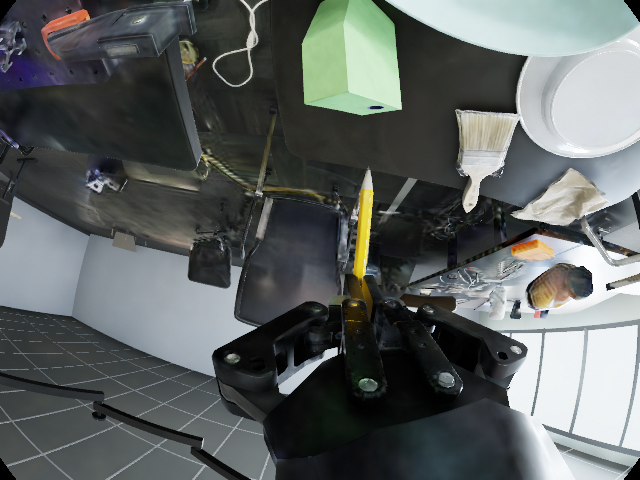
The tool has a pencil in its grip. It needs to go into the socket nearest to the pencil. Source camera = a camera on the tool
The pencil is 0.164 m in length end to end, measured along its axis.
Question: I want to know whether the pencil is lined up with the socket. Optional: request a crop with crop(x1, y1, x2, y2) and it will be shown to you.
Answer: crop(290, 90, 420, 220)
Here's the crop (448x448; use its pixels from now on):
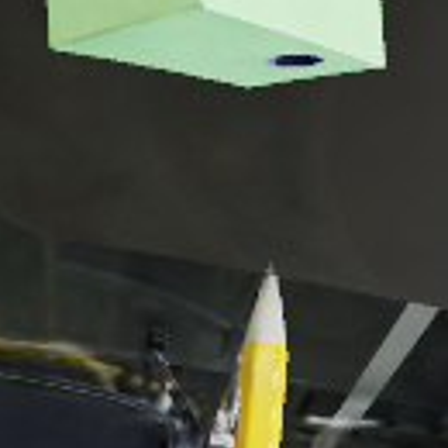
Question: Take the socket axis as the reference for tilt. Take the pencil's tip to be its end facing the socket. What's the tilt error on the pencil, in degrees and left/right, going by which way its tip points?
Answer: 5.7° right
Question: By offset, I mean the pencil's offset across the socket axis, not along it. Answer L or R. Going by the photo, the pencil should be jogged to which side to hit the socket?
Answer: R
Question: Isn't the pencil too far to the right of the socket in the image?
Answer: No
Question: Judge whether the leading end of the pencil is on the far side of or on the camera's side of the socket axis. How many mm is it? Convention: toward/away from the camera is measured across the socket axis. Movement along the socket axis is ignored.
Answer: Unclear from this view: somewhere between 2.0 mm to the camera's side and 9.0 mm to the far side. A closer look or another angle would help.
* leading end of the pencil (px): (271, 261)
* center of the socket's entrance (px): (294, 61)
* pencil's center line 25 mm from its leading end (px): (260, 408)
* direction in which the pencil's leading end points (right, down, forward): [0.05, -0.96, -0.29]
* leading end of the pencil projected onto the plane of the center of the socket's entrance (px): (262, 65)
